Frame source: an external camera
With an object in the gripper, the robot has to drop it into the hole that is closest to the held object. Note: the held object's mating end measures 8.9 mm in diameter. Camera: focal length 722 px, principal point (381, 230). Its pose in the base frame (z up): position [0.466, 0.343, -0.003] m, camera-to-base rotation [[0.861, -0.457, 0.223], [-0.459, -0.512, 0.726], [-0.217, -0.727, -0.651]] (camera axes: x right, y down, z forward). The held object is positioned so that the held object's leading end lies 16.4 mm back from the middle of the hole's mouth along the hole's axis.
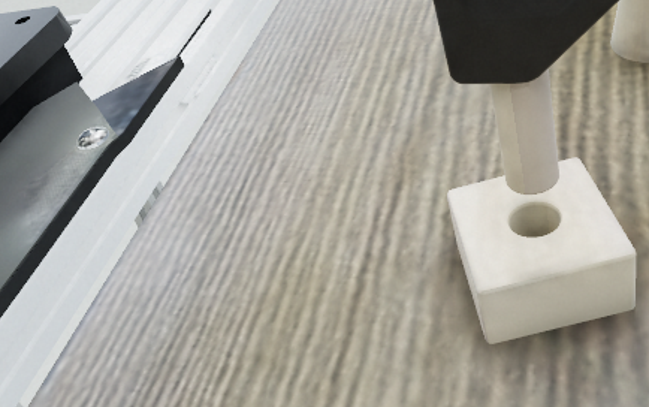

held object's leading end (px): (532, 179)
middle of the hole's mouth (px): (534, 217)
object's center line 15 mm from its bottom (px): (523, 102)
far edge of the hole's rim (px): (532, 201)
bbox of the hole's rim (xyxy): [508, 200, 560, 235]
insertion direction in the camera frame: [0.22, 0.73, 0.65]
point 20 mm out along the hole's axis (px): (525, 132)
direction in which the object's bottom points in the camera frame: [0.23, 0.74, 0.63]
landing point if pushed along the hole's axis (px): (540, 249)

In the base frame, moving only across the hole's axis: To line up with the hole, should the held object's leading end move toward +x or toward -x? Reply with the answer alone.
+x

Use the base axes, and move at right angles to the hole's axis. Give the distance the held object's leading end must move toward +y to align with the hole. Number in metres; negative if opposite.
0.0076

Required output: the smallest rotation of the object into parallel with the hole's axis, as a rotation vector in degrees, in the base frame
[2, 0, 0]

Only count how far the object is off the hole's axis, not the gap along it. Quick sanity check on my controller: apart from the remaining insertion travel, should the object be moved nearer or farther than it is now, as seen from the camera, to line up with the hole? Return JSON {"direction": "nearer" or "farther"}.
{"direction": "farther"}

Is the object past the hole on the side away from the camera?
No

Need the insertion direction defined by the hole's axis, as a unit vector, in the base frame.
[0.00, 0.00, -1.00]

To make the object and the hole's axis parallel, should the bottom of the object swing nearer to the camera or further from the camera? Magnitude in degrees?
further, 1°

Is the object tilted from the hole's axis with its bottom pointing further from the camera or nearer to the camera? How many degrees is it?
nearer, 1°

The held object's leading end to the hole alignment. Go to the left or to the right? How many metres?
left, 0.0004 m
